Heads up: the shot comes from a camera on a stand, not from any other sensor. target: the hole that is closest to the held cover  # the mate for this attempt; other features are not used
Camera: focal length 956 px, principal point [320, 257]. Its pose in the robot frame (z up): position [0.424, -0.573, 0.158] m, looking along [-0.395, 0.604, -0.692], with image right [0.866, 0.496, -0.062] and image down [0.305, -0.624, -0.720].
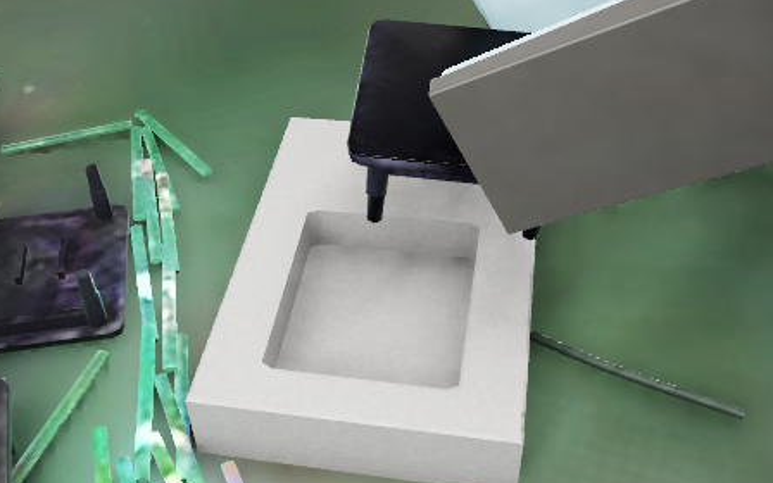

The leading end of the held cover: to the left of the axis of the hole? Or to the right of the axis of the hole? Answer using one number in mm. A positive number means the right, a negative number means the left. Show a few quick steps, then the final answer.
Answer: Bottom at [456, 164], hole at [376, 291]
Gap along the axis ≈ 22.9 mm
Pushed straight in, it lands at [452, 248]
Its miss has a component of 75.3 px to the right
Scale that way ≈ 4.81 px/mm
Offset = 75.3 / 4.81 = 15.7 mm
So: 15.7

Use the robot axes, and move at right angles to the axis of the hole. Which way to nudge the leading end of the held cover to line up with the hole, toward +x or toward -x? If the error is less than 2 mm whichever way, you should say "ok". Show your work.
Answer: Move to the right ≈ -15.6 mm, along [0.90, 0.43, 0.00]
Move away from the viewer ≈ -12.7 mm, along [-0.43, 0.90, 0.00]
x: -15.6 × 0.9 + -12.7 × -0.43 = -8.6 mm
So: -x

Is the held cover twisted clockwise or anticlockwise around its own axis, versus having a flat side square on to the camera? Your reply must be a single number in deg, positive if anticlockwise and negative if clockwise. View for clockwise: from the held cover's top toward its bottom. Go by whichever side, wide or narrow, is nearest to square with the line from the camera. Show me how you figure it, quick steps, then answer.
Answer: Across its bottom, its midline runs from [376, 155] to [537, 172]
Square to the camera, that would run from [376, 153] to [537, 174]
So it's rolled about 3° anticlockwise
So: 3

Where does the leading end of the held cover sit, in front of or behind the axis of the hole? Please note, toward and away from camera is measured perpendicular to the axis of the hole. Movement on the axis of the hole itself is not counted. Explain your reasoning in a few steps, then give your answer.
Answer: Bottom at [456, 164], hole at [376, 291]
Gap along the axis ≈ 22.9 mm
Pushed straight in, it lands at [452, 248]
Its miss has a component of 42.9 px away from the viewer
Scale that way ≈ 3.37 px/mm
Offset = 42.9 / 3.37 = 12.7 mm
So: behind

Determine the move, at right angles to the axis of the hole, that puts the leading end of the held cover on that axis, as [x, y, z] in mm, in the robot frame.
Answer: [-8.7, -18.2, 0.0]

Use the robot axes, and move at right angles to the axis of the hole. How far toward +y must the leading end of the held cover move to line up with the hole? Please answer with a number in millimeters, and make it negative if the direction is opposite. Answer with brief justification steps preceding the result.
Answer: Move to the right ≈ -15.6 mm, along [0.90, 0.43, 0.00]
Move away from the viewer ≈ -12.7 mm, along [-0.43, 0.90, 0.00]
y: -15.6 × 0.43 + -12.7 × 0.9 = -18.1 mm
So: -18.1

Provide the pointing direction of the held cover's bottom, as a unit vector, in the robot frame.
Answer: [-0.07, -0.02, -1.00]

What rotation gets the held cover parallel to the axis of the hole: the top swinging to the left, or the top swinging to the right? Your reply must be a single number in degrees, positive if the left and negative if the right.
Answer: 4

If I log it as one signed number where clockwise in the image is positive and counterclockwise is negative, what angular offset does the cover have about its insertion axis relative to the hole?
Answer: -3°

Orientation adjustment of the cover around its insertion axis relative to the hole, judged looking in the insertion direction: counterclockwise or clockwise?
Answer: clockwise

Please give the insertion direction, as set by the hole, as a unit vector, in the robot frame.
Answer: [0.00, 0.00, -1.00]

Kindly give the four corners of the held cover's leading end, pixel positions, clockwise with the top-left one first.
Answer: [385, 97], [536, 112], [539, 241], [364, 222]

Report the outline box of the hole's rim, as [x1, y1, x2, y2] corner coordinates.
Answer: [258, 209, 480, 391]

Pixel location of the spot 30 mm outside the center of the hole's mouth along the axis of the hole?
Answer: [373, 177]
